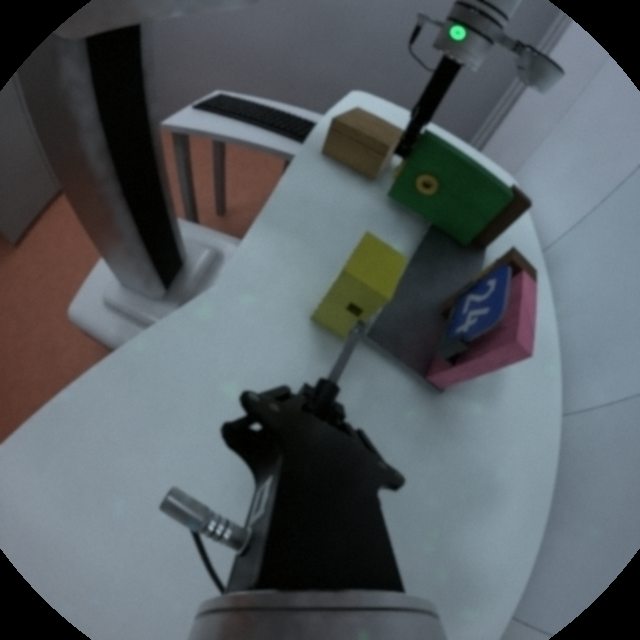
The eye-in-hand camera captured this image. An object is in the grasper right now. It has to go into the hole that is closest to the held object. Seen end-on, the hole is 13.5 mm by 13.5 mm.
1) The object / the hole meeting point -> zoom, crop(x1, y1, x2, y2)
crop(320, 260, 420, 360)
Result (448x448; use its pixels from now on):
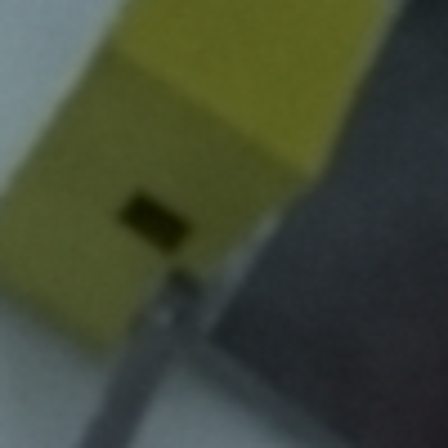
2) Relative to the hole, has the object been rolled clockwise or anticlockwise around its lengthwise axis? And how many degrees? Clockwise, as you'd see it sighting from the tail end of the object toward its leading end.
Can't tell exactly from this view: somewhere between 20 degrees clockwise and 24 degrees anticlockwise. I'd look again from closer, or from another side.
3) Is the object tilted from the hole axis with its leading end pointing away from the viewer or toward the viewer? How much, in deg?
away, 2 degrees
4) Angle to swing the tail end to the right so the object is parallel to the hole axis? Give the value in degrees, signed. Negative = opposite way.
0
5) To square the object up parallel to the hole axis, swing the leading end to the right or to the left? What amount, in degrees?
0 degrees
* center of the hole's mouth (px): (156, 224)
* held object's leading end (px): (183, 276)
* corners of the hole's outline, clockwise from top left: (139, 188), (202, 229), (172, 258), (111, 219)
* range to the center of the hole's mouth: 21.9 cm
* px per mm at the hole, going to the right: 5.5
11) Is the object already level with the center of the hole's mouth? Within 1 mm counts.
no
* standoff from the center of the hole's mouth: 7 mm
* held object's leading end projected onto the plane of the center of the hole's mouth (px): (199, 244)
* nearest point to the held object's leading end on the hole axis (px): (139, 255)
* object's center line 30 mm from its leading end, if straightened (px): (112, 415)
